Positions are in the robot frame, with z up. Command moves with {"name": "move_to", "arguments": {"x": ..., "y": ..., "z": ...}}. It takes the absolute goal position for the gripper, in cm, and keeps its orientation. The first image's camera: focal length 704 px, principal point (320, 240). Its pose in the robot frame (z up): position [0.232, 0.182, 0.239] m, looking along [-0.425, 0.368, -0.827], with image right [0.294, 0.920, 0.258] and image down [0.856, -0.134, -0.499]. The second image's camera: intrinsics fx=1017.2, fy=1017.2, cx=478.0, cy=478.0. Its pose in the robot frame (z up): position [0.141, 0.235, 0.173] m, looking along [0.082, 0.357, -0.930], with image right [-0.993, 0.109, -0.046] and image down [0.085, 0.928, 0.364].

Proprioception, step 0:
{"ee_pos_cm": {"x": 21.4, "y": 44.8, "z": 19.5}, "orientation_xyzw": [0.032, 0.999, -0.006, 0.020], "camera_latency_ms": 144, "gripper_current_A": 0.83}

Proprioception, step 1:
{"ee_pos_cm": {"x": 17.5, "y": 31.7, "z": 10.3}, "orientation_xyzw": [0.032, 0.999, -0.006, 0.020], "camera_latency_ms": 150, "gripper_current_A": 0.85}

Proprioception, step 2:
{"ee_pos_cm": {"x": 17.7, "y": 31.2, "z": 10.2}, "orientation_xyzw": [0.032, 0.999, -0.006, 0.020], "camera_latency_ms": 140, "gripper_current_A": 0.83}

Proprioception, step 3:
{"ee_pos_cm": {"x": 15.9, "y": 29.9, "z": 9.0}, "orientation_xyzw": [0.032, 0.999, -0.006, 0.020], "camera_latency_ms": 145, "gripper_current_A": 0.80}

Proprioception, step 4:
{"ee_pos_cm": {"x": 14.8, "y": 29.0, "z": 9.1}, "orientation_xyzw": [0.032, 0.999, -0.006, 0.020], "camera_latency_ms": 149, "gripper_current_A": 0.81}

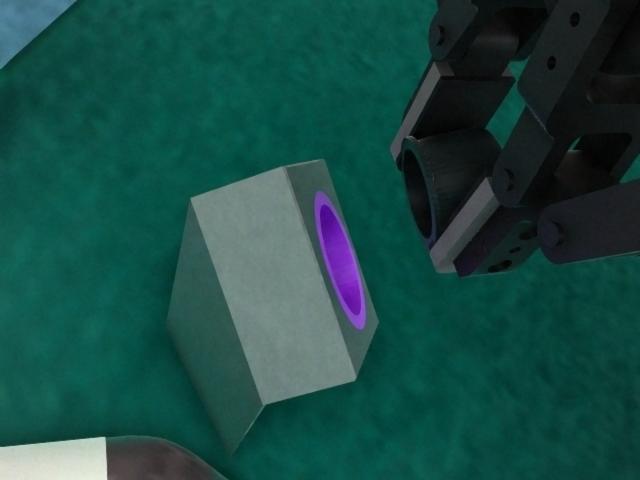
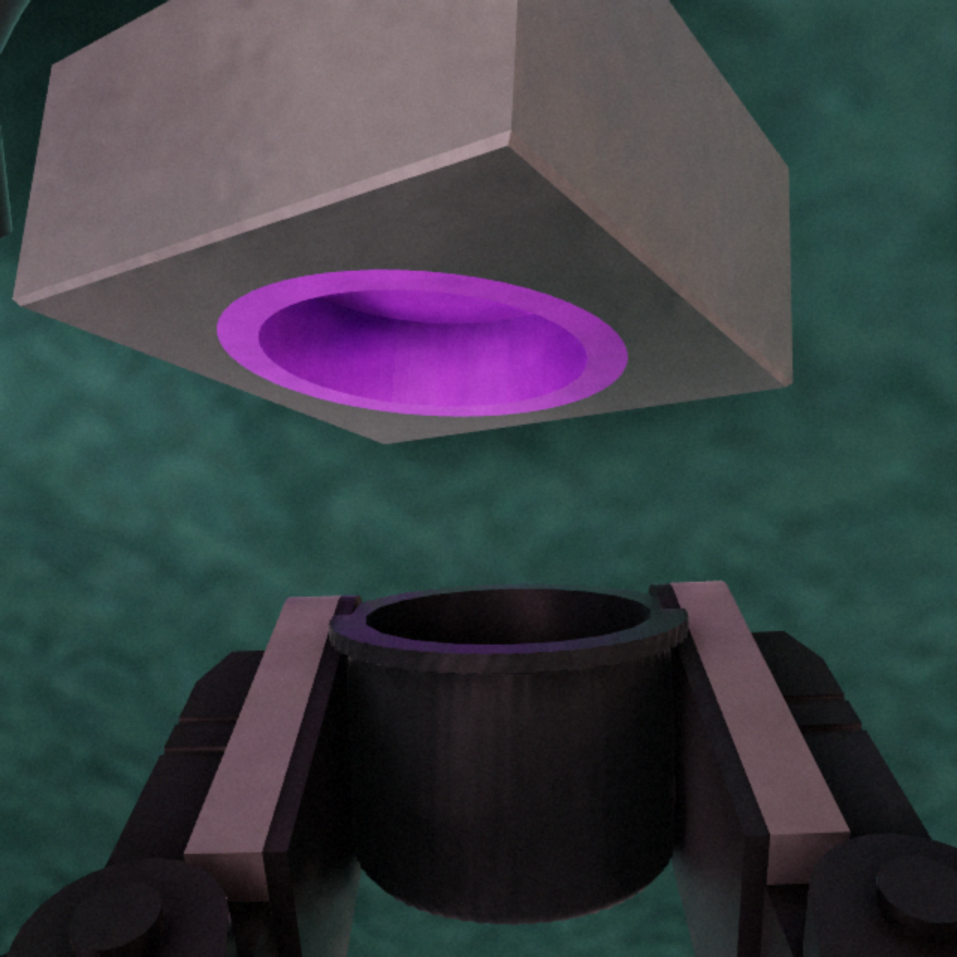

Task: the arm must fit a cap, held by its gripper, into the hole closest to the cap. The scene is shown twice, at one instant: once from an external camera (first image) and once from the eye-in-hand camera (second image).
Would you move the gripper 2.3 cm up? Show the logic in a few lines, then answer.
Now at {"x": 14.8, "y": 29.0, "z": 9.1}
Move by {"x": 0.0, "y": 0.0, "z": 2.3}
x: 14.8 + 0.0 = 14.8
y: 29.0 + 0.0 = 29.0
z: 9.1 + 2.3 = 11.4
Final answer: {"name": "move_to", "arguments": {"x": 14.8, "y": 29.0, "z": 11.4}}

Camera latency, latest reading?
149 ms

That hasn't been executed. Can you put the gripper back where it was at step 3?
{"name": "move_to", "arguments": {"x": 15.9, "y": 29.9, "z": 9.0}}
